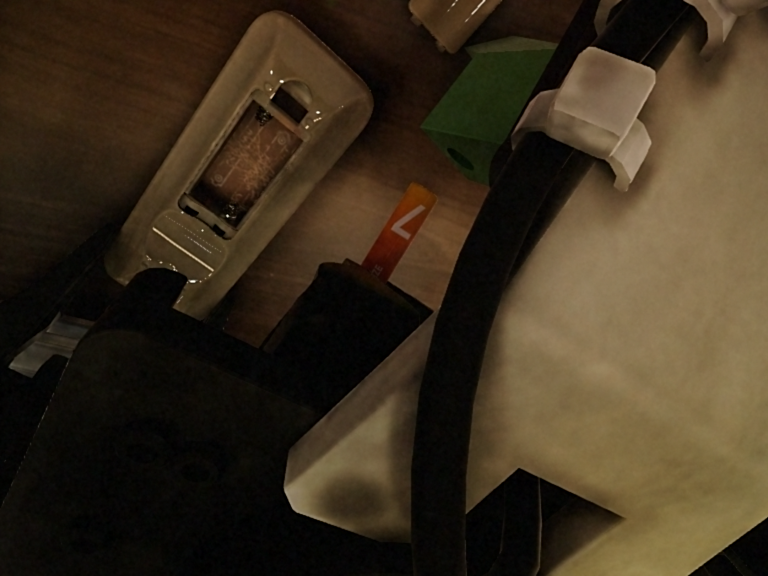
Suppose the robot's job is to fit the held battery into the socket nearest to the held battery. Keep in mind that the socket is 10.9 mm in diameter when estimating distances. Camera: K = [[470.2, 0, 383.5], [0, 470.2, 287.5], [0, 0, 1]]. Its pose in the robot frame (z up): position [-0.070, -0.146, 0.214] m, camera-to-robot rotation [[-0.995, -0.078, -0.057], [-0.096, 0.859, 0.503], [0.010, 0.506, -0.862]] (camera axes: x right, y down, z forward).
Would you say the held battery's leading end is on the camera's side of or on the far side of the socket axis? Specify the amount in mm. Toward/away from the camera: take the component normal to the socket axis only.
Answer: Camera's side, 1.7 mm
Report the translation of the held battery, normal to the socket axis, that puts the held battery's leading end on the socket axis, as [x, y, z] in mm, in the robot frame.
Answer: [-2.3, 2.0, -0.8]
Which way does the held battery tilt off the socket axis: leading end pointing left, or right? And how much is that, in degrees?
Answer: Left, 6°
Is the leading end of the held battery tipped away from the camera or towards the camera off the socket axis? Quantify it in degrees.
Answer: Towards, 4°
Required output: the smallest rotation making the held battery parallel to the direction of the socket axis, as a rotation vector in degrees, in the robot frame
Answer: [3, 1, -7]
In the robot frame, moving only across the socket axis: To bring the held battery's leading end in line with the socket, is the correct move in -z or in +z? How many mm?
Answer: -z, 0.8 mm
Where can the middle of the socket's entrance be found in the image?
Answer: x=460, y=159
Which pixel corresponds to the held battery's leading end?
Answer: x=425, y=190
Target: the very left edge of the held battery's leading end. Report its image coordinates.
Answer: x=412, y=181
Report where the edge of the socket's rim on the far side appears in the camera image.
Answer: x=457, y=162
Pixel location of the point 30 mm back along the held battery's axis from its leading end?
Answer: x=376, y=269
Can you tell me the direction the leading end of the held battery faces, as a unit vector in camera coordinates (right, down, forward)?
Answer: [0.53, -0.84, -0.12]
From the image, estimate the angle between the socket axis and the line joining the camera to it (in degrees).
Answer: 75°
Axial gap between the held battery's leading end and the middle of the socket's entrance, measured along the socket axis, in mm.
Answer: 14.9 mm
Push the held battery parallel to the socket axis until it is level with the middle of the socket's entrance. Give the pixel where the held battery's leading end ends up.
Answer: x=454, y=152
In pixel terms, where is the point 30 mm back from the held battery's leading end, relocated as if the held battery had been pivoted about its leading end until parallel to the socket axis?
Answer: x=367, y=263
